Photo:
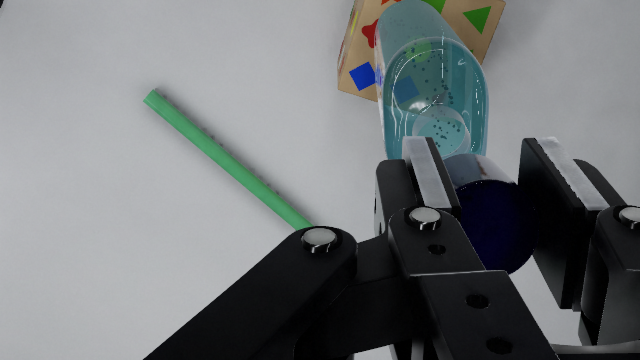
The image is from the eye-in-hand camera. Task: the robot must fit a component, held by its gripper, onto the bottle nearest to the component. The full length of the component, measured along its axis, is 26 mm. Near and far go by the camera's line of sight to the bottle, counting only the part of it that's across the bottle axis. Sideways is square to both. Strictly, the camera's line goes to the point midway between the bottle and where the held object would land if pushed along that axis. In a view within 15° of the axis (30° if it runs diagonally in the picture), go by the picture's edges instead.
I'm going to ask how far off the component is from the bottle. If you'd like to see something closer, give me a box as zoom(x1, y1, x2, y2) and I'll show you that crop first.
zoom(310, 70, 560, 320)
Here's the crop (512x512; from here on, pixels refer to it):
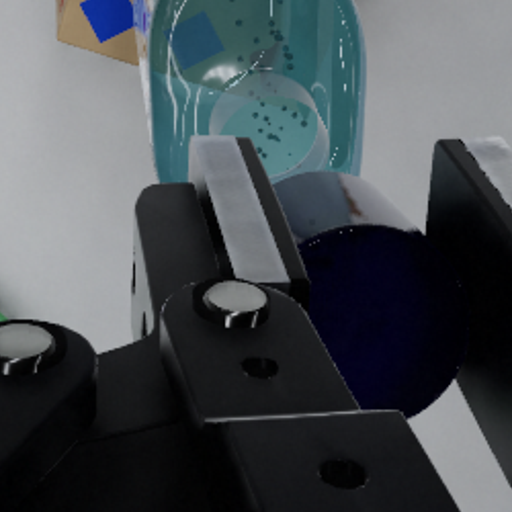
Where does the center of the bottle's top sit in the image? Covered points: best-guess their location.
[266, 126]
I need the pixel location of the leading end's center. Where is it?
[318, 260]
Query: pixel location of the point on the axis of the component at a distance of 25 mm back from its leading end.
[358, 327]
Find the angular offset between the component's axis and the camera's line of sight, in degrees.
19°
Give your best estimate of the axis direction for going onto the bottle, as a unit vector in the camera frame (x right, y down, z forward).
[0.04, -0.39, 0.92]
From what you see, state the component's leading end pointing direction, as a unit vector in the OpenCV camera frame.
[0.03, -0.26, 0.96]
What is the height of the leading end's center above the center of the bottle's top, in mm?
32.3 mm
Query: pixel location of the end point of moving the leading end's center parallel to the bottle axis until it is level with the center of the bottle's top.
[284, 166]
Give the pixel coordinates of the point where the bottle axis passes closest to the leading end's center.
[298, 213]
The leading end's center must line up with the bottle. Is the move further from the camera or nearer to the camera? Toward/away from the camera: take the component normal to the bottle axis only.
nearer
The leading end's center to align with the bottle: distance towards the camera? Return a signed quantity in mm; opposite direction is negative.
6.6
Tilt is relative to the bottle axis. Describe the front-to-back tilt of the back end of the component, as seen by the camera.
Leaning toward the camera
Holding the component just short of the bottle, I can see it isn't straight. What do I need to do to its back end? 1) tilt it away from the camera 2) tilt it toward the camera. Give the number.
1
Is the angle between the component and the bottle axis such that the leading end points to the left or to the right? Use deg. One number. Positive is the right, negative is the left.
-3
